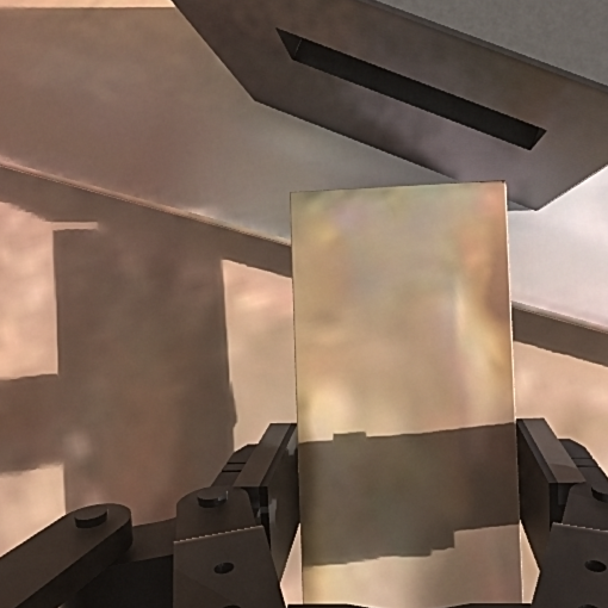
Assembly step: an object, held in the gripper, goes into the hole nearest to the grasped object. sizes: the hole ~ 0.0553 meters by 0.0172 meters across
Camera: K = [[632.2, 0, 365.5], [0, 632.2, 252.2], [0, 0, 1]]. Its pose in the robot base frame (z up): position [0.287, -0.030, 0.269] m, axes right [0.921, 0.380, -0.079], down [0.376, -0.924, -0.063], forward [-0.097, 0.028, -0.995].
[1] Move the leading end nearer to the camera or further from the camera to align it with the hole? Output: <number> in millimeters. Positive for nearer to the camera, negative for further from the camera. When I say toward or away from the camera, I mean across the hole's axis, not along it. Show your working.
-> Leading end at (396, 189), hole at (408, 91)
Gap along the axis ≈ 15.6 mm
Pushed straight in, it lands at (421, 129)
Its miss has a component of 29.1 px further from the camera
Scale that way ≈ 1.19 px/mm
Offset = 29.1 / 1.19 = 24.5 mm
Answer: +24.5

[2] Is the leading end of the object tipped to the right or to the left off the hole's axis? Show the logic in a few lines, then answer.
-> Leading end at (396, 189)
50 mm back along its center line: (407, 398)
If it were straight, that would be at (316, 383)
The difference has a component of 89.3 px to the right
At about 4.21 px/mm, that's 89.3 / 4.21 = 21.2 mm
Its rear end leans asin(21.2 / 50) = 25° that way, so its leading end points to the left
Answer: Left

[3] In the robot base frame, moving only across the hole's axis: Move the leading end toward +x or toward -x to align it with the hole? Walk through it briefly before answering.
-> Move to the right ≈ -5.7 mm, along [0.99, 0.00, -0.11]
Move further from the camera ≈ -24.4 mm, along [-0.11, 0.00, -0.99]
x: -5.7 × 0.99 + -24.4 × -0.11 = -3.0 mm
Answer: -x

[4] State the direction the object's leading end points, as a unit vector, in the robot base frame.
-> [-0.42, 0.91, 0.04]

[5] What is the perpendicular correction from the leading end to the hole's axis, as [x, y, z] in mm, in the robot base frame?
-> [-3.0, 0.0, 24.9]

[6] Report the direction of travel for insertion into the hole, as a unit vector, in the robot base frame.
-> [0.00, 1.00, 0.00]

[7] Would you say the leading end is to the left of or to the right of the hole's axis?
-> Right

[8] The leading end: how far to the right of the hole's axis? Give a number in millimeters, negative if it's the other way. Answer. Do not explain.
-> +5.7

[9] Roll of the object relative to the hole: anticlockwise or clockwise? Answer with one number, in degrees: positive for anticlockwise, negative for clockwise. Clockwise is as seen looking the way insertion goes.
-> -1

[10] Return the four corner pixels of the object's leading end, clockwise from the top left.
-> (289, 191), (506, 179), (498, 186), (297, 197)

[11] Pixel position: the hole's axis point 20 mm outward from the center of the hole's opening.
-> (370, 183)

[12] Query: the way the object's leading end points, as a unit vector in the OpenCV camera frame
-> [-0.05, -1.00, 0.03]

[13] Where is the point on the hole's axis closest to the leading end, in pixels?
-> (379, 163)
